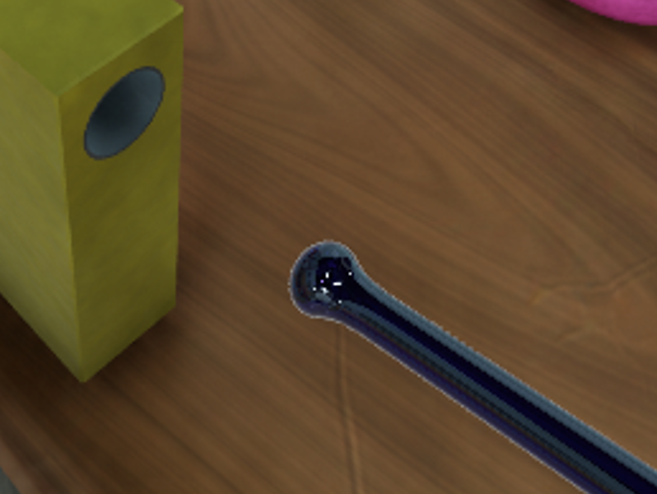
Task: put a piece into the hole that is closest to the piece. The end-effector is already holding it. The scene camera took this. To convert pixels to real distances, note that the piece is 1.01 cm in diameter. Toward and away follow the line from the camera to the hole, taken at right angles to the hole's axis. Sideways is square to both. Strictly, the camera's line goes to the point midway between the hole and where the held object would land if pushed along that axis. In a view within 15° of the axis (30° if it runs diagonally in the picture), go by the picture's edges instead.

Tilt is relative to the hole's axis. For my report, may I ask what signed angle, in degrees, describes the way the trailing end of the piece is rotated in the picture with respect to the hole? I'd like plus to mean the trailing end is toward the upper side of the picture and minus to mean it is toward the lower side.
+5°
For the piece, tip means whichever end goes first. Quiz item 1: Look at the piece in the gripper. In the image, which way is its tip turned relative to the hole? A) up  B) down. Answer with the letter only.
B
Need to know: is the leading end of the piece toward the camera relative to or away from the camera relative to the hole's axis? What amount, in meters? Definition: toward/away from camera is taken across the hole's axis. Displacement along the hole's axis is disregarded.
away, 0.0085 m
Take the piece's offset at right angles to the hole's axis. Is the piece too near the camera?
No
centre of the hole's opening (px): [125, 113]
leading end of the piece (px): [298, 261]
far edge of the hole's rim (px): [143, 129]
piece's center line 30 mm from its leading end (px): [534, 423]
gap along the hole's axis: 0.0283 m
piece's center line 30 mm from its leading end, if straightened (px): [520, 443]
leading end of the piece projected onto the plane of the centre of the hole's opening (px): [143, 135]
